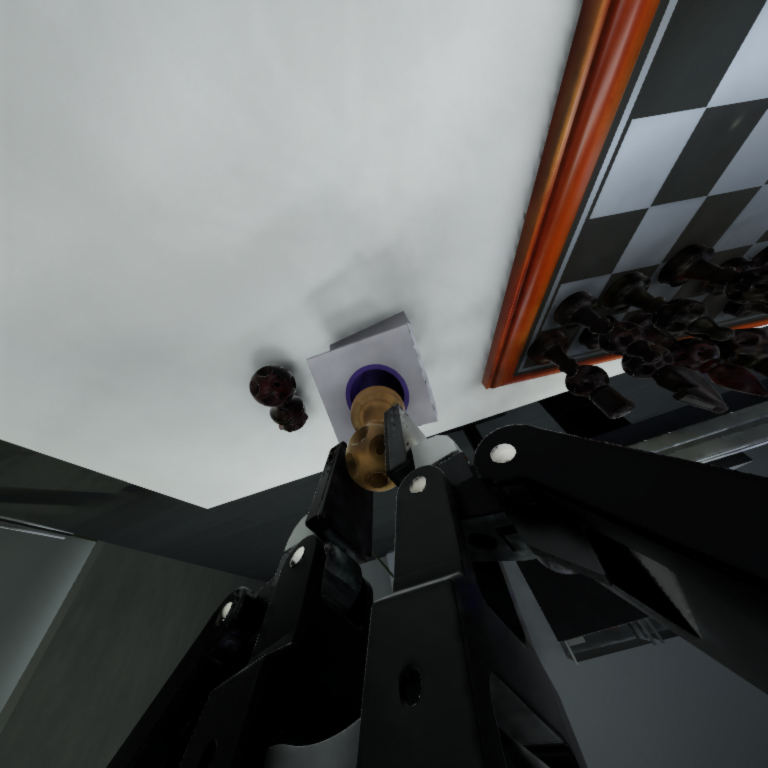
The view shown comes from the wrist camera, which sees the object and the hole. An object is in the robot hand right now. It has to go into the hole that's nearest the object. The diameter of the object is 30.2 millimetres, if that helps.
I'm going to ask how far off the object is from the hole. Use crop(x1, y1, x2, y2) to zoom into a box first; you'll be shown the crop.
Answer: crop(290, 320, 460, 490)
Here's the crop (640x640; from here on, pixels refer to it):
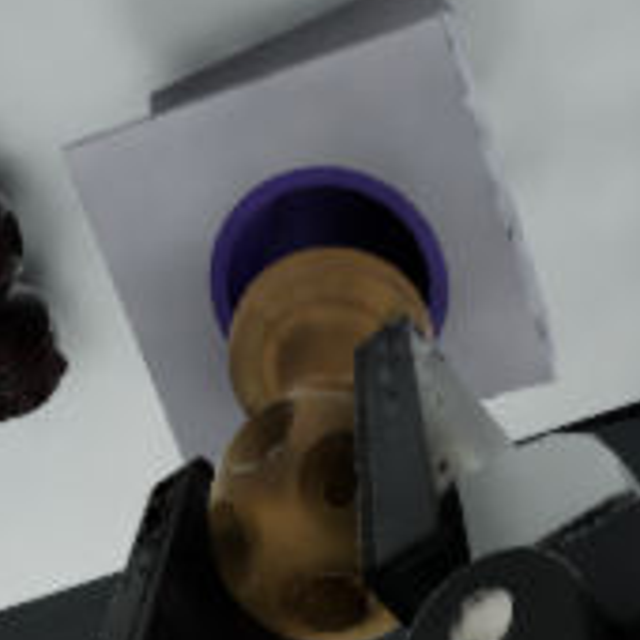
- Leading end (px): [332, 341]
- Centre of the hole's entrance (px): [326, 287]
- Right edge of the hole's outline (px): [430, 292]
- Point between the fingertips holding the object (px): [341, 469]
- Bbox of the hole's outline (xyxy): [226, 184, 430, 385]
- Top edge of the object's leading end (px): [331, 244]
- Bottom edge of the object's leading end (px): [332, 431]
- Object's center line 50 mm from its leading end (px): [319, 547]
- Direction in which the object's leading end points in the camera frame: [0.00, -0.29, 0.96]
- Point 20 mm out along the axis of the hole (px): [297, 327]
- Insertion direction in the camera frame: [0.17, -0.22, 0.96]
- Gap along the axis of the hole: 6.3 mm
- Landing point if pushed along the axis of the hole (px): [339, 328]
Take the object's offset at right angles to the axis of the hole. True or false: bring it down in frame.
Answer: False
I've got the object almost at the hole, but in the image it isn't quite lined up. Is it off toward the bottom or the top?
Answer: bottom
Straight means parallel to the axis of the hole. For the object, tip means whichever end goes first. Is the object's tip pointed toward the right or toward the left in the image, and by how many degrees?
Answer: Toward the left, 9°
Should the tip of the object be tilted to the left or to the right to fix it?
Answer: The tip should be tilted to the right.
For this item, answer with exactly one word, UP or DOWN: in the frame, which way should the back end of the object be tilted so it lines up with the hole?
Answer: UP
